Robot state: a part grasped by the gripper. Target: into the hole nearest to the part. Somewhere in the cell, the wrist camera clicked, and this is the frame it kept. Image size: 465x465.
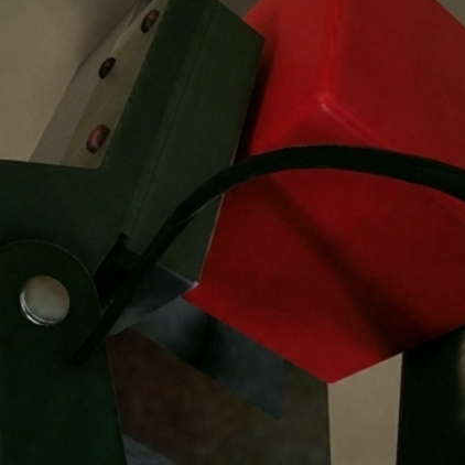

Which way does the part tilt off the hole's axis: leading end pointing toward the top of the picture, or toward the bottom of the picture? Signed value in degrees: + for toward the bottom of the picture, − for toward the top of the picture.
-2
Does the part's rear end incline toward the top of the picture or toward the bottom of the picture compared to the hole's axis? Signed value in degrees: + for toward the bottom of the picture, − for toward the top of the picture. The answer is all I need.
2
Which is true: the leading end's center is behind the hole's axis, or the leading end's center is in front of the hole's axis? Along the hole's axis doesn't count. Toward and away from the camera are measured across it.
In front
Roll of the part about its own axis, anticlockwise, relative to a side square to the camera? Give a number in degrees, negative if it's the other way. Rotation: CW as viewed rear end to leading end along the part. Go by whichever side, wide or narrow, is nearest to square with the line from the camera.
31
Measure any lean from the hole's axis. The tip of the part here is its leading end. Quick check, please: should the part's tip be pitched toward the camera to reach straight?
Yes
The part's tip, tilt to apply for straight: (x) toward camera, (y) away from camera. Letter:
x
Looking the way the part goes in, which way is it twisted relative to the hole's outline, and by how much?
Counterclockwise, 2°
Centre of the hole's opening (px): [200, 267]
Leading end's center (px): [248, 227]
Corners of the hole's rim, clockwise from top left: [128, 132], [286, 252], [283, 423], [73, 291]
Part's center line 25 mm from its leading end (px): [336, 164]
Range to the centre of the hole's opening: 15.6 cm
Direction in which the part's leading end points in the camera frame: [-0.62, 0.47, 0.62]
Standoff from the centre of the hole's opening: 18 mm
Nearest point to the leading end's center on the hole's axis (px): [256, 223]
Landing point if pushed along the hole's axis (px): [191, 272]
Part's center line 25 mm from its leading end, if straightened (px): [341, 154]
